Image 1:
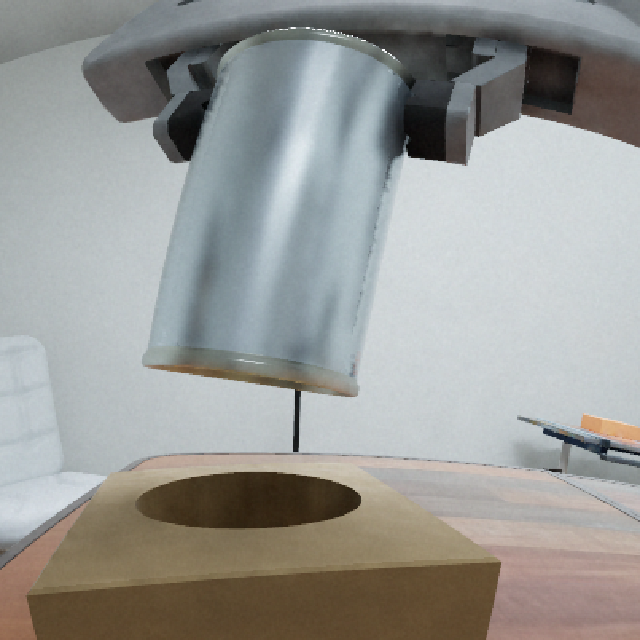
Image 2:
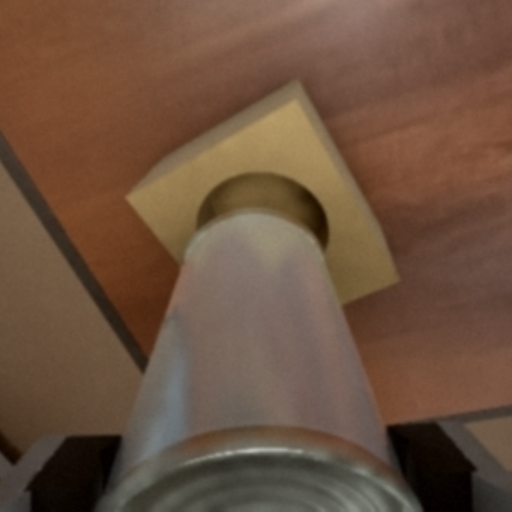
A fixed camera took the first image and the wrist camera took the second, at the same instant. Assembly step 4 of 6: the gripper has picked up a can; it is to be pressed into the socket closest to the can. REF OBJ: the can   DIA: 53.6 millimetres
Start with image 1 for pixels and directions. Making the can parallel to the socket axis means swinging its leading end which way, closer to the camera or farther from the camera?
Farther
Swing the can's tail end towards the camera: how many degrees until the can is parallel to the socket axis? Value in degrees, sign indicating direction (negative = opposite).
3
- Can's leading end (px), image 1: (249, 379)
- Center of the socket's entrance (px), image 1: (248, 494)
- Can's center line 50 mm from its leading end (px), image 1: (288, 197)
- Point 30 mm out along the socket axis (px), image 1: (249, 378)
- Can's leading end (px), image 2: (254, 274)
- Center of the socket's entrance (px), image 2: (262, 233)
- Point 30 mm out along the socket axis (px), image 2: (254, 275)
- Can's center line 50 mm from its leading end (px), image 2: (255, 381)
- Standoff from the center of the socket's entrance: 29.6 mm
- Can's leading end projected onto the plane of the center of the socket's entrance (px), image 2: (262, 233)
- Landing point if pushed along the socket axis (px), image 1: (248, 494)
